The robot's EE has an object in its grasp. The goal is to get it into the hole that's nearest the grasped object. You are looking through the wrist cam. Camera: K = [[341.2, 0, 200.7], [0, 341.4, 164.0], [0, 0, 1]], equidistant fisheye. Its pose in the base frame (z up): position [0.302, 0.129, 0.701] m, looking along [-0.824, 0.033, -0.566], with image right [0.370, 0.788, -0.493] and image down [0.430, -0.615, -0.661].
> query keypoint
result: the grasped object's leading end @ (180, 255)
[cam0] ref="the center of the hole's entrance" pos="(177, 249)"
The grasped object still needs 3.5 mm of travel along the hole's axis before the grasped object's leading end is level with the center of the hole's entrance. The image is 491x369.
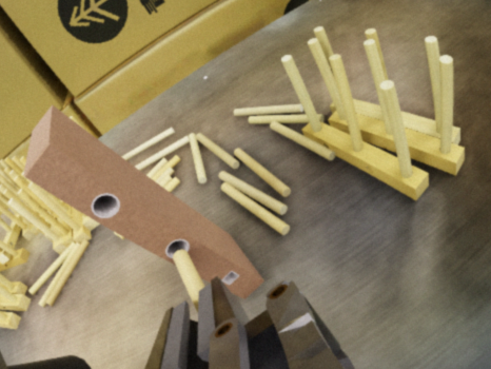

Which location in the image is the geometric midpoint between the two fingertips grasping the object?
(204, 311)
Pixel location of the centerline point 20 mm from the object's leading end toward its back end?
(191, 278)
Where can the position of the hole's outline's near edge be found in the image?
(174, 242)
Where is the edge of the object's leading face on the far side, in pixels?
(182, 260)
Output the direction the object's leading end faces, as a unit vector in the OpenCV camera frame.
[-0.35, -0.43, 0.83]
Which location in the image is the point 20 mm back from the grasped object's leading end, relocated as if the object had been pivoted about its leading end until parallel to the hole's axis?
(192, 277)
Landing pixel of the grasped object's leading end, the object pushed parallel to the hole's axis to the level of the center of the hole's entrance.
(178, 251)
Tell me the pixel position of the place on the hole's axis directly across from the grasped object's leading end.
(179, 252)
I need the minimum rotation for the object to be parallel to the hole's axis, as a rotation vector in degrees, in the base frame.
[0, 1, 1]
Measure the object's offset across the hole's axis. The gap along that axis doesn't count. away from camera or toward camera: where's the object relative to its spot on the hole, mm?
away from camera, 2.0 mm
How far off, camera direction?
2.0 mm too far from the camera.
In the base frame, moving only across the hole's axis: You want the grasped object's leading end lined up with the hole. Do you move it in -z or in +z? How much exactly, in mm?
1.9 mm +z
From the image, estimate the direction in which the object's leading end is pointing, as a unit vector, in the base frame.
[-1.00, 0.02, -0.01]
